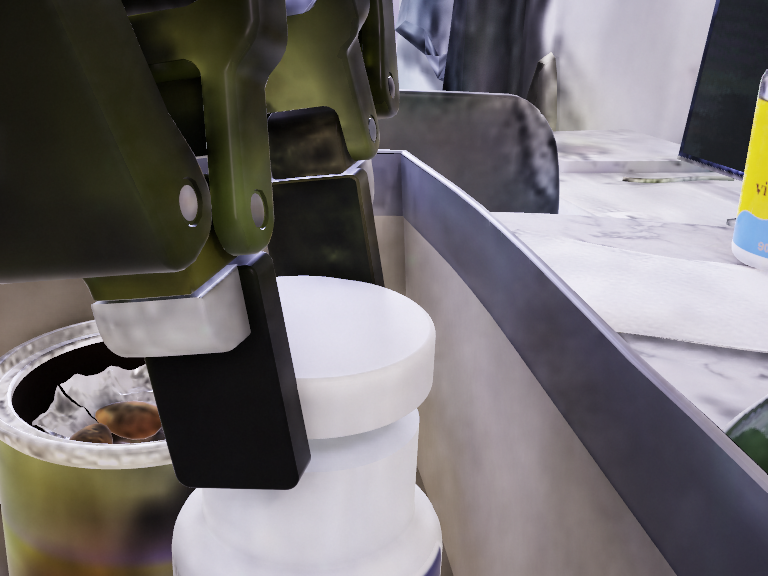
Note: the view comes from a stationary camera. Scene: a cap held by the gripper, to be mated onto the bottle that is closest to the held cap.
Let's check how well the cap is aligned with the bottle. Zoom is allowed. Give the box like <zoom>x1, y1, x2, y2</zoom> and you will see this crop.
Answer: <zoom>130, 116, 590, 576</zoom>
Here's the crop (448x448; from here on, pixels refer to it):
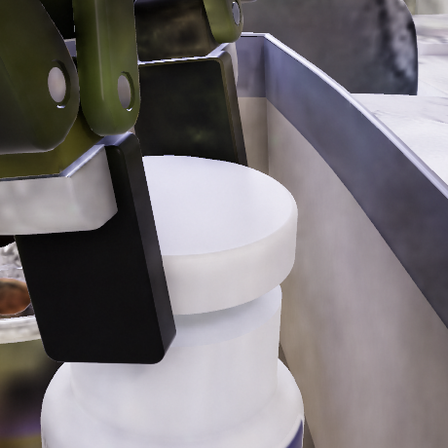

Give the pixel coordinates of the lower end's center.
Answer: (171, 249)

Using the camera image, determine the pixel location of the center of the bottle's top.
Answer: (175, 287)

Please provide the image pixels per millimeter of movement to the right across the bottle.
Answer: 5.2

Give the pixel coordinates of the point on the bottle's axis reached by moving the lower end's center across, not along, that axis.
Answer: (175, 253)

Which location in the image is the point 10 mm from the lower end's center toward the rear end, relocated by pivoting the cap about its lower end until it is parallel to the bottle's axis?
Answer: (172, 201)

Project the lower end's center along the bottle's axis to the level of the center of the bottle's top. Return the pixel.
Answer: (171, 283)

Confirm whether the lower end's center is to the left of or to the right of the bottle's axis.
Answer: left

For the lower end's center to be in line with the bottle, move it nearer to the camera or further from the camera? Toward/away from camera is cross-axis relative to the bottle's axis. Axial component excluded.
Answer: nearer

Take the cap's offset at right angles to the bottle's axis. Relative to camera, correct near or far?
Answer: Near

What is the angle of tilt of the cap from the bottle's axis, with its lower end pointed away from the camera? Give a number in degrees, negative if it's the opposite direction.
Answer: +1

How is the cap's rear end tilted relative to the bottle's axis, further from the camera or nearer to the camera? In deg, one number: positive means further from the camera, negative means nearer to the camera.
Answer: -1

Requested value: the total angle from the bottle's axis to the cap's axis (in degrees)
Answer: 1 degree
